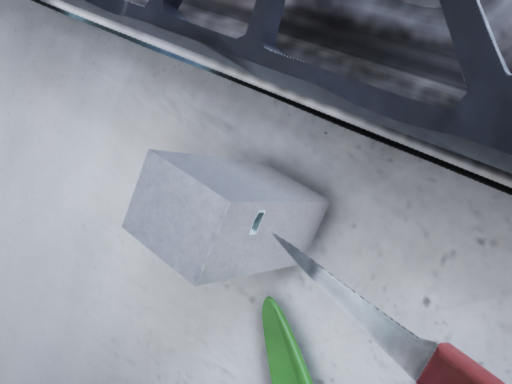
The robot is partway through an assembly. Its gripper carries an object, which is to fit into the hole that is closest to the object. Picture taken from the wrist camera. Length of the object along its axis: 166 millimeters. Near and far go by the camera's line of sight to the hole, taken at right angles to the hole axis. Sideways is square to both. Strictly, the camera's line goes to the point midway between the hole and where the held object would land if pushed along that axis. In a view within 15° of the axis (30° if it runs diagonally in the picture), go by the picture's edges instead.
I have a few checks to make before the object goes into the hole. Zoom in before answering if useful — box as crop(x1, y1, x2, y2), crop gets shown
crop(220, 170, 350, 300)
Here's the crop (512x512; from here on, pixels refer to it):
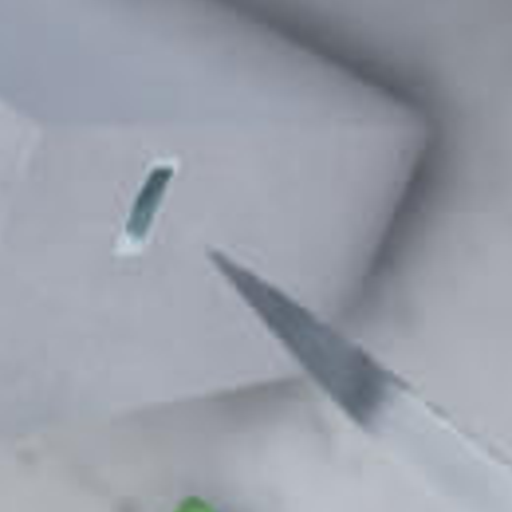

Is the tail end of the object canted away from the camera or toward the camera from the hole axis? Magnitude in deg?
toward, 20°

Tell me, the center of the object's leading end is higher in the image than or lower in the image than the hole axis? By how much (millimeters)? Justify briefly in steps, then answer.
Leading end at (203, 245), hole at (145, 207)
Gap along the axis ≈ 7.6 mm
Pushed straight in, it lands at (146, 208)
Its miss has a component of 0.5 px down in the image
Scale that way ≈ 10.08 px/mm
Offset = 0.5 / 10.08 = 0.0 mm
Answer: 0.0 mm
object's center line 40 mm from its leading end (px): (456, 467)
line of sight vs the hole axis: 61°
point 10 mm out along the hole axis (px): (220, 256)
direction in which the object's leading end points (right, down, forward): [-0.49, -0.39, 0.78]
